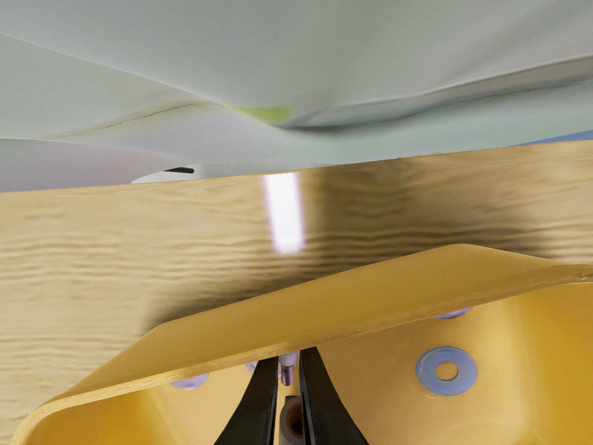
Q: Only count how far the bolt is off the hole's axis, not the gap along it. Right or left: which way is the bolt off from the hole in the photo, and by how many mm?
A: Left, 7.6 mm

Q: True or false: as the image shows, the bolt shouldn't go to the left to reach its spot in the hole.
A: True

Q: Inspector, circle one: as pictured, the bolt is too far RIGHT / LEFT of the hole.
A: Left

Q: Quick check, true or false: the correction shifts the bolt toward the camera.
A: True
